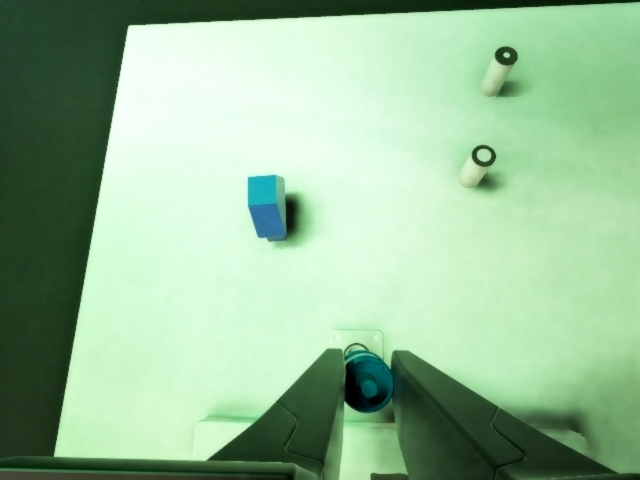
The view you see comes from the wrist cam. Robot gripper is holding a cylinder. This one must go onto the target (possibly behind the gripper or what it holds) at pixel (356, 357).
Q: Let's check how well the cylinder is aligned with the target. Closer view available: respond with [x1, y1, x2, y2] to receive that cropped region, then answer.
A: [290, 320, 400, 430]
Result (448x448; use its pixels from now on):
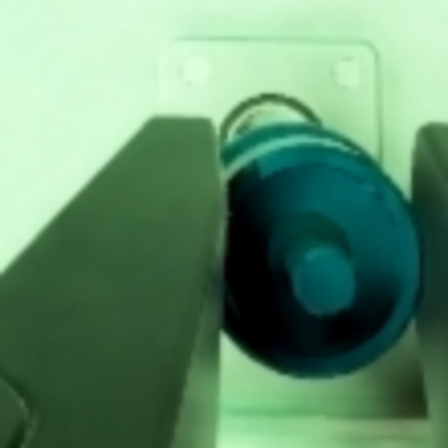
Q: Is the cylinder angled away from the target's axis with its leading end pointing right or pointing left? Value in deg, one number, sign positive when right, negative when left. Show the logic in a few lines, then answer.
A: Leading end at (291, 229)
20 mm back along its center line: (322, 273)
If it were straight, that would be at (298, 249)
The difference has a component of 23.2 px right
At about 17.7 px/mm, that's 23.2 / 17.7 = 1.3 mm
Its rear end leans asin(1.3 / 20) = 4° that way, so its leading end points left
Answer: -4
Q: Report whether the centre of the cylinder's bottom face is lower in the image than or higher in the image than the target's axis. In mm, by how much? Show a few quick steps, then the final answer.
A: Leading end at (291, 229), target at (272, 152)
Gap along the axis ≈ 6.3 mm
Pushed straight on, it lands at (289, 224)
Its miss has a component of 71.9 px toward the bottom of the picture
Scale that way ≈ 14.43 px/mm
Offset = 71.9 / 14.43 = 5.0 mm
Answer: 5.0 mm lower
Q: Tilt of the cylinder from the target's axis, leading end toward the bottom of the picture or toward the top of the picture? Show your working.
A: Leading end at (291, 229)
20 mm back along its center line: (322, 273)
If it were straight, that would be at (298, 249)
The difference has a component of 24.0 px toward the bottom of the picture
At about 18.62 px/mm, that's 24.0 / 18.62 = 1.3 mm
Its rear end leans asin(1.3 / 20) = 4° that way, so its leading end points toward the top of the picture
Answer: Up
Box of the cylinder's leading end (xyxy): [184, 120, 398, 340]
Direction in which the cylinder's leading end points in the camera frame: [0.01, 0.20, 0.98]
